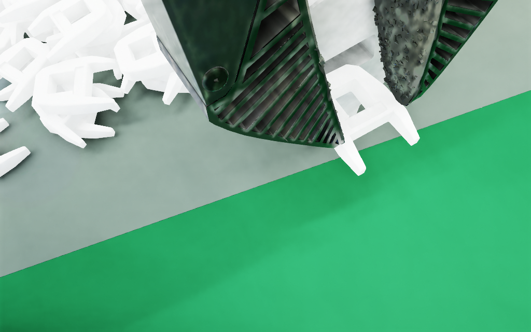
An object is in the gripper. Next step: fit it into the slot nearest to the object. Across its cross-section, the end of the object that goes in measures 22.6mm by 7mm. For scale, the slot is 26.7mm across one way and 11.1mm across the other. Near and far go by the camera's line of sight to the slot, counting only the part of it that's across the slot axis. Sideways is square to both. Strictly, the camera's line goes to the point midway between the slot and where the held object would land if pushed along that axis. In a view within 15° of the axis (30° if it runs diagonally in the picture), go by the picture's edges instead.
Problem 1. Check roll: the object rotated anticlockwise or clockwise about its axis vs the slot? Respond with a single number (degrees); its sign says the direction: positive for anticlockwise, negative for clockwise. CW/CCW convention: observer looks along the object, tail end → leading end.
-7
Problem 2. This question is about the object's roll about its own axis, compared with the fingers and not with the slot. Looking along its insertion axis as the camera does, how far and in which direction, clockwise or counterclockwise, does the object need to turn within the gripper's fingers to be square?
It needs to turn 8° counterclockwise in the fingers.
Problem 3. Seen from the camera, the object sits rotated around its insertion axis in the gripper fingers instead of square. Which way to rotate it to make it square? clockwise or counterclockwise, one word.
counterclockwise
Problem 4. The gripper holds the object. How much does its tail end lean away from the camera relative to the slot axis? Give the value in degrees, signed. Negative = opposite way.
7
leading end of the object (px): x=329, y=77
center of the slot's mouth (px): x=338, y=66
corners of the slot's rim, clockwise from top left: x=299, y=75, x=375, y=33, x=373, y=57, x=302, y=98
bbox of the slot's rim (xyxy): [299, 33, 375, 98]
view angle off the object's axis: 66°
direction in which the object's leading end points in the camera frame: [-0.52, -0.78, 0.35]
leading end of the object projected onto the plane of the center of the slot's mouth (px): x=325, y=73
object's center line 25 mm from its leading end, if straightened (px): x=380, y=136
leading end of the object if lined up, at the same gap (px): x=342, y=70
